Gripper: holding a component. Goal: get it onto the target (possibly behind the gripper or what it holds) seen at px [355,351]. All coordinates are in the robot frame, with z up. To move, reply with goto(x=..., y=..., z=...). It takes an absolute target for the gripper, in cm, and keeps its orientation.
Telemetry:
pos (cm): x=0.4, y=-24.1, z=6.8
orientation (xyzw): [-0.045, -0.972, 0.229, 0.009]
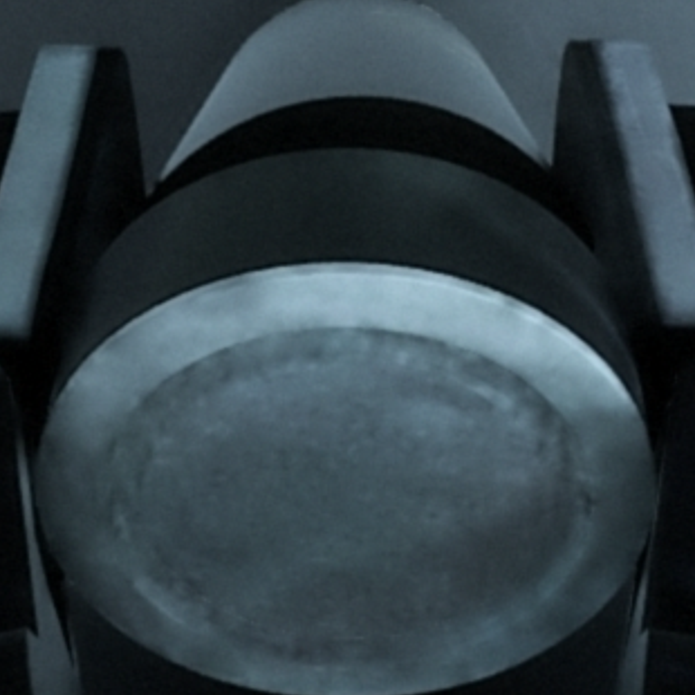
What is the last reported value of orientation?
[-0.045, -0.972, 0.229, 0.009]
